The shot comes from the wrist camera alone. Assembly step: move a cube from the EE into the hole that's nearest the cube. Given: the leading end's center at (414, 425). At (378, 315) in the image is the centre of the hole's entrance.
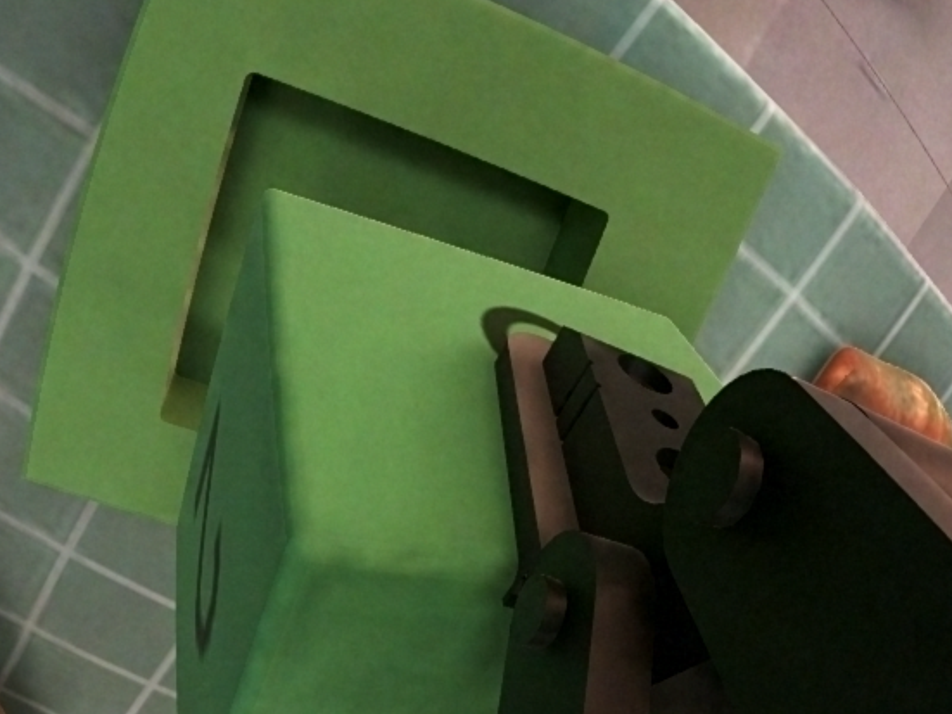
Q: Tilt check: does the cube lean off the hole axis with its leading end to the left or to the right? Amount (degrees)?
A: 0°
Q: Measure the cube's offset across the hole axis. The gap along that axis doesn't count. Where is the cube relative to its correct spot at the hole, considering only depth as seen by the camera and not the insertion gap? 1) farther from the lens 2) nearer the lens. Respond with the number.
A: 1
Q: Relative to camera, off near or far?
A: Far
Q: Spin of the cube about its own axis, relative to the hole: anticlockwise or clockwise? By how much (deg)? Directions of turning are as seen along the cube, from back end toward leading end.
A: 0°
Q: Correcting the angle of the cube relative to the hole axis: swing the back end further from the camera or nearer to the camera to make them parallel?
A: Nearer
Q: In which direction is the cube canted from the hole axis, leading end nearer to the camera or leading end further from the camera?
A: Nearer
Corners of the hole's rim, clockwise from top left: (250, 70), (623, 217), (485, 509), (141, 414)
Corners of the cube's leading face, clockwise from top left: (265, 182), (682, 317), (510, 573), (155, 522)
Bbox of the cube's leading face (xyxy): [155, 182, 682, 573]
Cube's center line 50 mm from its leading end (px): (494, 675)
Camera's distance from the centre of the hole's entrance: 15.7 cm
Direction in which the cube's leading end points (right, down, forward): [-0.26, -0.53, 0.81]
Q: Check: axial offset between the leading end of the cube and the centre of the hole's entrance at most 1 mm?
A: No
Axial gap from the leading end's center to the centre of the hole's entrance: 30 mm
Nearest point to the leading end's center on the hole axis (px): (395, 377)
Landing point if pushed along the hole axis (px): (393, 357)
